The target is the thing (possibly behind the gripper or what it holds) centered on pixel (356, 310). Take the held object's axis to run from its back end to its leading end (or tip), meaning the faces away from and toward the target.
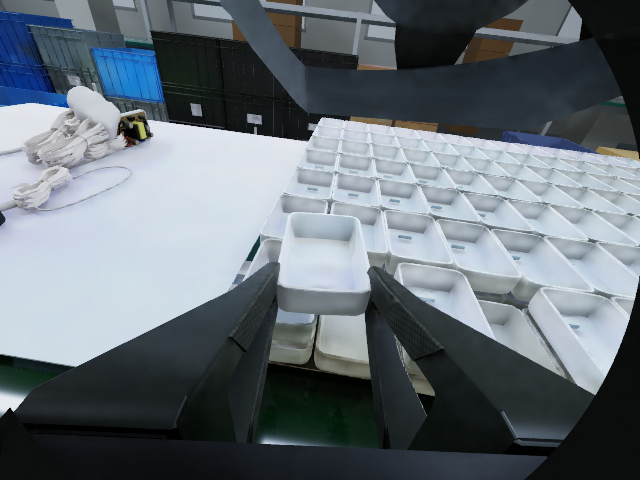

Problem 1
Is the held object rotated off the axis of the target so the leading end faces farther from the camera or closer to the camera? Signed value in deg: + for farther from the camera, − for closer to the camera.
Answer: -1
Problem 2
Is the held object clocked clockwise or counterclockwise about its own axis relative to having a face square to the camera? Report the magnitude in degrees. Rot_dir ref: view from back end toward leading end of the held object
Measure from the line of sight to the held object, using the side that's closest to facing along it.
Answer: 4° counterclockwise
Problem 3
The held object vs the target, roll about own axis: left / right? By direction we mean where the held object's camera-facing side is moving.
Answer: right
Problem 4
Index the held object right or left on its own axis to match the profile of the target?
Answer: left
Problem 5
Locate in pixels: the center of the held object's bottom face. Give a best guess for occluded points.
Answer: [321, 273]
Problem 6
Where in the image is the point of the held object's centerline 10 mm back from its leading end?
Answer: [323, 257]
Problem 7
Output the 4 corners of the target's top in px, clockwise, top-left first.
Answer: [325, 268], [387, 278], [399, 369], [312, 355]
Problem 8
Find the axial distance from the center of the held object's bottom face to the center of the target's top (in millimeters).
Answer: 22.5
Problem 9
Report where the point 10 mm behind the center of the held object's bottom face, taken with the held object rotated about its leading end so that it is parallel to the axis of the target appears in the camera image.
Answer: [323, 257]
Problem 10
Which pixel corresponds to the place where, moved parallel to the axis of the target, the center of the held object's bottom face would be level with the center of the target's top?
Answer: [317, 303]
